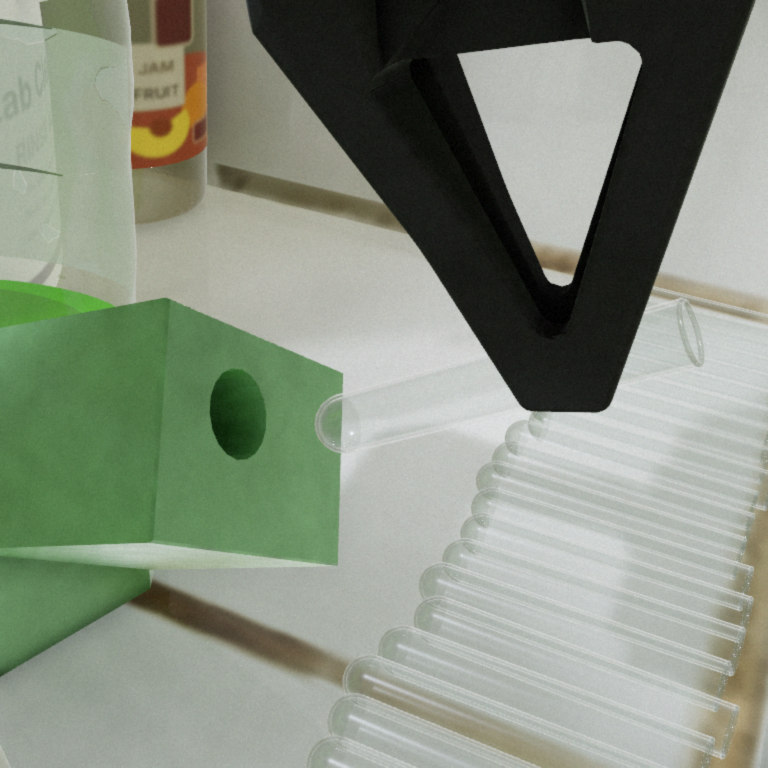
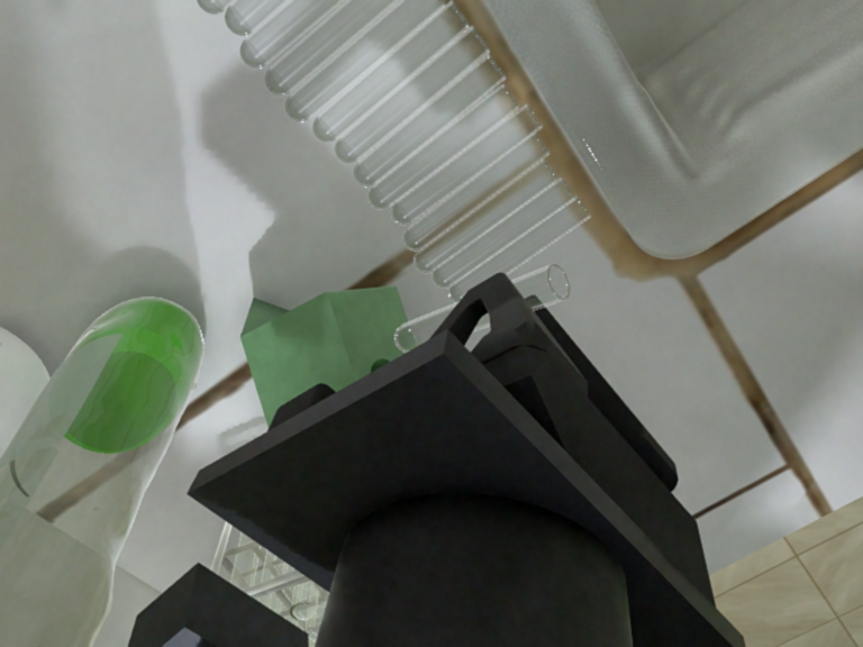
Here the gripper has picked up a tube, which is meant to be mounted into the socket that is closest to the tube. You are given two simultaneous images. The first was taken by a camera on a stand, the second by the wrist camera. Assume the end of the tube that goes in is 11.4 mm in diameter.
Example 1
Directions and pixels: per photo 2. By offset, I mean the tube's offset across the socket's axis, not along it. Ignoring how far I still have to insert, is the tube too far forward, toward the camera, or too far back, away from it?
It's too far back.

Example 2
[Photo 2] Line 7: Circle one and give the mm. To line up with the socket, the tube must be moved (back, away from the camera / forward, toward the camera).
Forward, toward the camera, 2.8 mm

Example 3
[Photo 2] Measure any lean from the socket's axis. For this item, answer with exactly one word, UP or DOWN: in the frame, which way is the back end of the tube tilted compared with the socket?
DOWN

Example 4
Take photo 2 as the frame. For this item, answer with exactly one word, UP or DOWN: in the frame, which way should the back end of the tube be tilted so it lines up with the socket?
UP

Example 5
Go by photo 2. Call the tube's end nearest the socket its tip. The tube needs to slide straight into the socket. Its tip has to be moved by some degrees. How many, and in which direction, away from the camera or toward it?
8 degrees, toward the camera.

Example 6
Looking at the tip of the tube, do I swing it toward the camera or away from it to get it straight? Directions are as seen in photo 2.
Toward
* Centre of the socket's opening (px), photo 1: (239, 414)
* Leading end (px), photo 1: (320, 430)
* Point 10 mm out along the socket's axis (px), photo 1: (283, 409)
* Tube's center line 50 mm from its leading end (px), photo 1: (562, 366)
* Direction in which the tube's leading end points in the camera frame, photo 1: [-0.85, 0.24, 0.48]
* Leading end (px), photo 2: (399, 341)
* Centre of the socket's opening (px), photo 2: (386, 380)
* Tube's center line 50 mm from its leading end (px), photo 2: (502, 303)
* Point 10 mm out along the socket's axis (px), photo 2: (406, 373)
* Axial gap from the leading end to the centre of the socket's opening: 10.5 mm
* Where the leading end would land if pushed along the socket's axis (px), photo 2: (379, 350)
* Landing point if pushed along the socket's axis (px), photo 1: (275, 434)

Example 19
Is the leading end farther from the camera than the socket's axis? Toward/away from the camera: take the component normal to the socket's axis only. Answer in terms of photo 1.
Yes
